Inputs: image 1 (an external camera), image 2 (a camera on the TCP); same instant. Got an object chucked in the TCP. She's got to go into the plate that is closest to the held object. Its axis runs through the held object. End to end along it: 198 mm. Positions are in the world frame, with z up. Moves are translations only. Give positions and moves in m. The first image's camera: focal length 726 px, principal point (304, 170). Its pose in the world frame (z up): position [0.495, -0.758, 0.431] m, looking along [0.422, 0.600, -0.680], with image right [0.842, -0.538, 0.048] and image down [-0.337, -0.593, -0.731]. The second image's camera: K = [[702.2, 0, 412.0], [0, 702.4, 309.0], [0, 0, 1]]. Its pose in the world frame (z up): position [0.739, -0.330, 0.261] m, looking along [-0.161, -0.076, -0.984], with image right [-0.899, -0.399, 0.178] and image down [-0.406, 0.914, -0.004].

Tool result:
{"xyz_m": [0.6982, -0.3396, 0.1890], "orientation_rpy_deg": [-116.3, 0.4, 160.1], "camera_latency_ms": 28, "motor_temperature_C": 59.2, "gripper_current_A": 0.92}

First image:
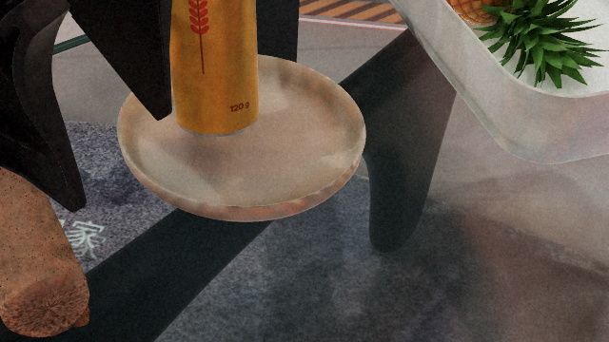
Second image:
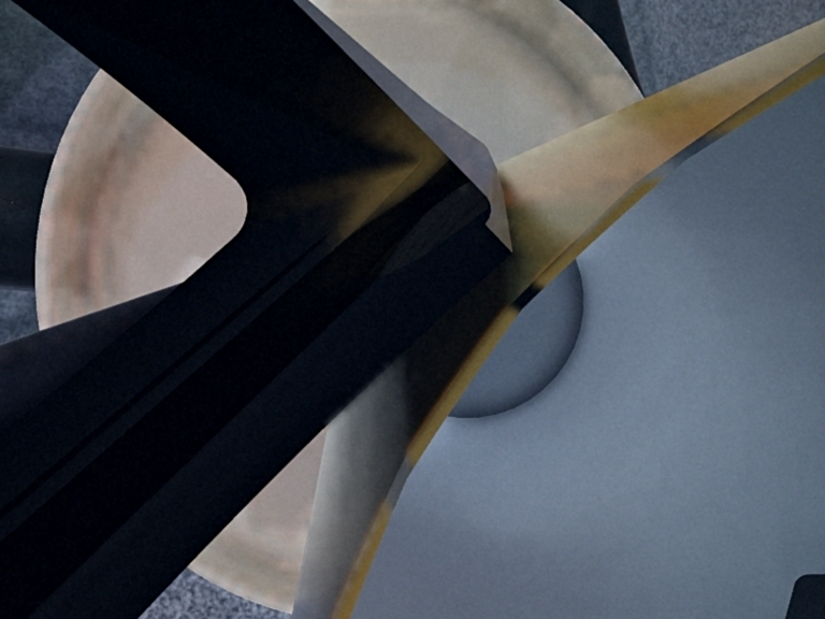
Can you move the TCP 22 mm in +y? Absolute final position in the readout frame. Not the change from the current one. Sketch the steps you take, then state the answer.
Now at [0.6982, -0.3396, 0.1890]
Move by [0.0000, 0.0220, 0.0000]
x: 0.6982 + 0.0000 = 0.6982
y: -0.3396 + 0.0220 = -0.3176
z: 0.1890 + 0.0000 = 0.1890
Answer: [0.6982, -0.3176, 0.1890]

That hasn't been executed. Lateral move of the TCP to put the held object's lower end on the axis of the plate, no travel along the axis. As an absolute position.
[0.7200, -0.3393, 0.1890]
